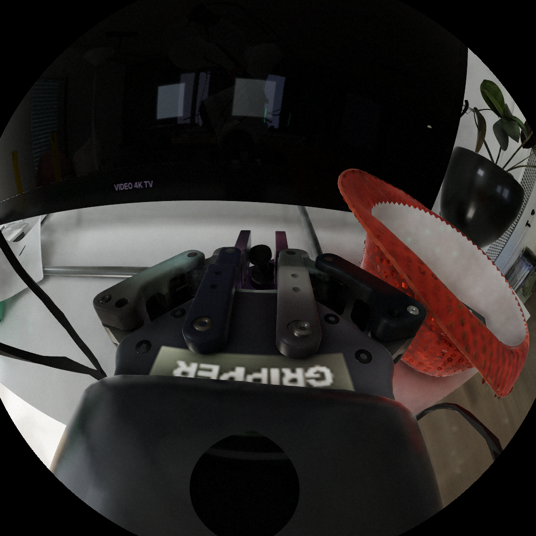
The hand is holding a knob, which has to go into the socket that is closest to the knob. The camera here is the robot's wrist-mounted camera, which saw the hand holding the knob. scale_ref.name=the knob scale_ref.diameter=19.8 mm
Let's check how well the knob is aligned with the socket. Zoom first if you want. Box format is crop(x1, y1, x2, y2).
crop(210, 210, 310, 310)
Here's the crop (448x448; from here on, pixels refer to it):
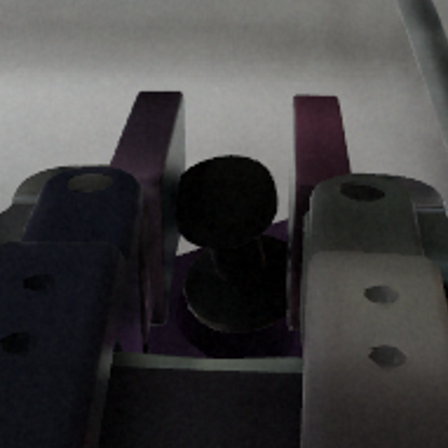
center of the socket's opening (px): (241, 314)
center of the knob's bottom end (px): (246, 288)
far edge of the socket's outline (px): (247, 270)
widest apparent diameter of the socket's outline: 132 px
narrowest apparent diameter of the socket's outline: 92 px
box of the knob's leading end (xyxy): [187, 245, 306, 335]
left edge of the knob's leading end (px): (187, 290)
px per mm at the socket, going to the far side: 4.3
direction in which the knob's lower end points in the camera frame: [0.17, 0.69, 0.70]
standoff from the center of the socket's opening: 5 mm
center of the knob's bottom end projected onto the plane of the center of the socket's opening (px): (243, 307)
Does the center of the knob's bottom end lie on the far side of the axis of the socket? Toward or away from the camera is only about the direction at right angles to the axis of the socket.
yes
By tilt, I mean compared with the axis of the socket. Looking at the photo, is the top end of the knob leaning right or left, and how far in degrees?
Left, 15.7°
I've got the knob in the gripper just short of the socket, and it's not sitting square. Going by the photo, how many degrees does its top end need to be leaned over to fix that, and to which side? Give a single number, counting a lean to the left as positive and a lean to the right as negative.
-15.7°
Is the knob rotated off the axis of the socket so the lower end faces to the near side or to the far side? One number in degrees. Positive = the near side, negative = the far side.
-5.6
